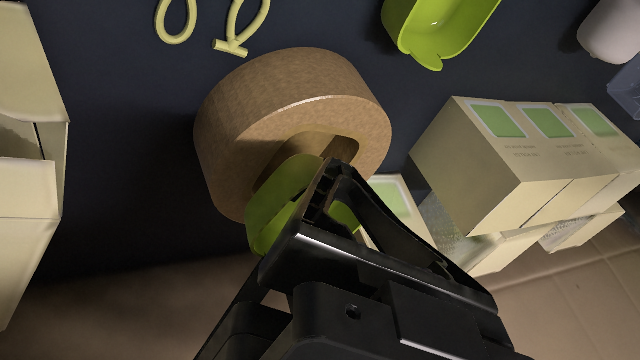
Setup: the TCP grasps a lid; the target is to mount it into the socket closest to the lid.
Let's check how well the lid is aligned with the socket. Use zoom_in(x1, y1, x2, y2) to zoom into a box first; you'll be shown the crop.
zoom_in(150, 0, 440, 290)
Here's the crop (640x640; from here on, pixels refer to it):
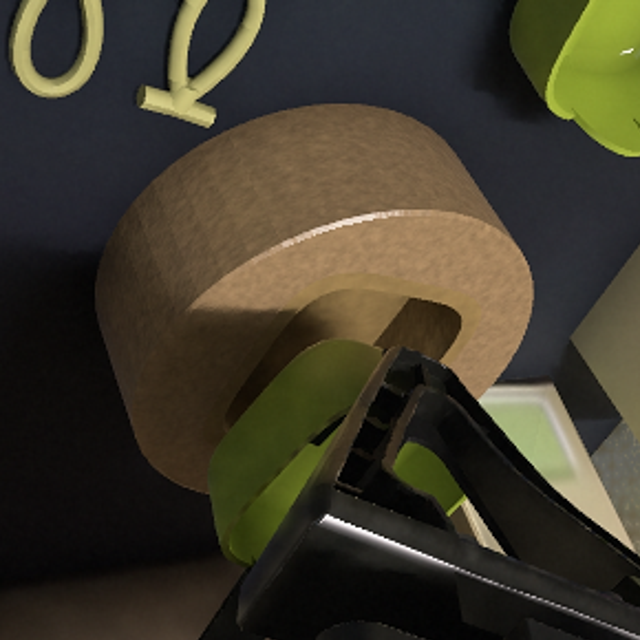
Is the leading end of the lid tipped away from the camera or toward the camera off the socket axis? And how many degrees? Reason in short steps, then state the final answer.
If it were straight, the lid would be seen about 58° from end-on
It's seen about 49° from end-on
Its tail end leans 58 - 49 = 9° toward the camera, so its leading end points away from the camera
Final answer: 9° away
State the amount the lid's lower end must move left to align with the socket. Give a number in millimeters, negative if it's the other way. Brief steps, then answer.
Leading end at (326, 422), socket at (344, 375)
Gap along the axis ≈ 13.0 mm
Pushed straight in, it lands at (303, 373)
Its miss has a component of 35.8 px left
Scale that way ≈ 4.82 px/mm
Offset = 35.8 / 4.82 = 7.4 mm
Final answer: -7.4
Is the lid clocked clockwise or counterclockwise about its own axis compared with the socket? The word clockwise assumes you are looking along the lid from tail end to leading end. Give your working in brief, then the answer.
Across its leading end, its midline runs from (265, 488) to (392, 352)
Matched to the socket, that would run from (279, 491) to (377, 347)
So it's rolled about 10° clockwise
Final answer: clockwise
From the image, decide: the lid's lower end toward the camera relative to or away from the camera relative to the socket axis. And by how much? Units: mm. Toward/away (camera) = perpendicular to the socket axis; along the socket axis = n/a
6.8 mm toward
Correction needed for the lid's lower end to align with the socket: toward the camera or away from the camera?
away
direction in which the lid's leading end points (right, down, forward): [-0.33, -0.67, 0.66]
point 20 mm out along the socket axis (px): (380, 450)
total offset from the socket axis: 10.1 mm
